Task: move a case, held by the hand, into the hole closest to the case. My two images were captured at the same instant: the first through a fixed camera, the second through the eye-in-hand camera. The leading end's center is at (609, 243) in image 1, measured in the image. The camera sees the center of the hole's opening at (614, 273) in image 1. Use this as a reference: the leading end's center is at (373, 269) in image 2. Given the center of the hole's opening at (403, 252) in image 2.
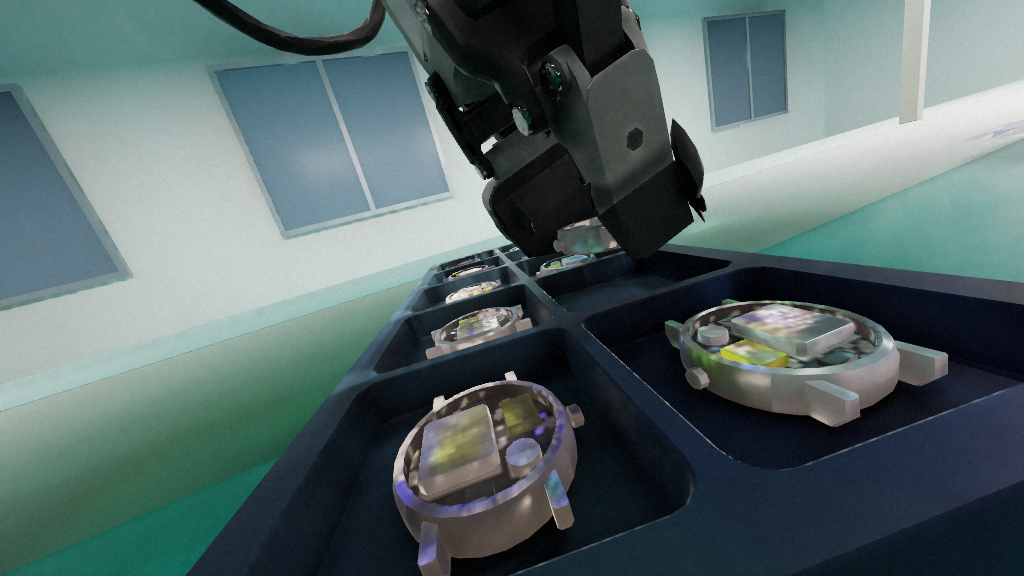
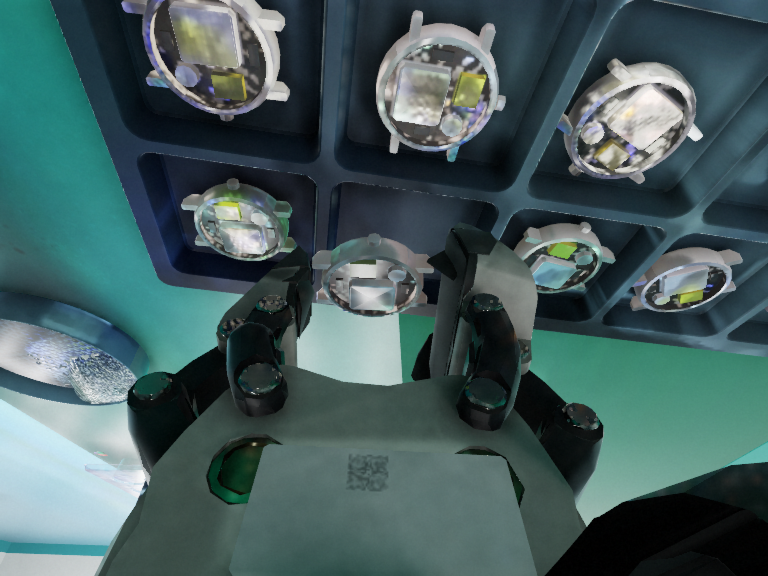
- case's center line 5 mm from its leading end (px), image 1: (606, 230)
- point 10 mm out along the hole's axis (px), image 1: (610, 251)
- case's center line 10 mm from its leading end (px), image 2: (372, 289)
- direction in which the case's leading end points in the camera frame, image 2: [0.01, -0.78, 0.63]
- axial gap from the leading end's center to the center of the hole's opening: 16.0 mm
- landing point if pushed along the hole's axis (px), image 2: (375, 238)
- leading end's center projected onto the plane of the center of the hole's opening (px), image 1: (616, 282)
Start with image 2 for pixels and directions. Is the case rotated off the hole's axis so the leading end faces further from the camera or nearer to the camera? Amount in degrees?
0 degrees
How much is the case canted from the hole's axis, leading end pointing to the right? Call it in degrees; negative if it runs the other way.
-1
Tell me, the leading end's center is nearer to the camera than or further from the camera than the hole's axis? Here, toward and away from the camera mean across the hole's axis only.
nearer
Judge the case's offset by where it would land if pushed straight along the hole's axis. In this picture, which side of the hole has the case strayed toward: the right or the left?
It has strayed toward the left.
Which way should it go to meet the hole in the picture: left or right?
Right
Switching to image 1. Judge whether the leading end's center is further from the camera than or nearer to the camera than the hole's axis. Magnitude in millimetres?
nearer, 13.7 mm
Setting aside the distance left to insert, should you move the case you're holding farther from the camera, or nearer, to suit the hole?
Farther
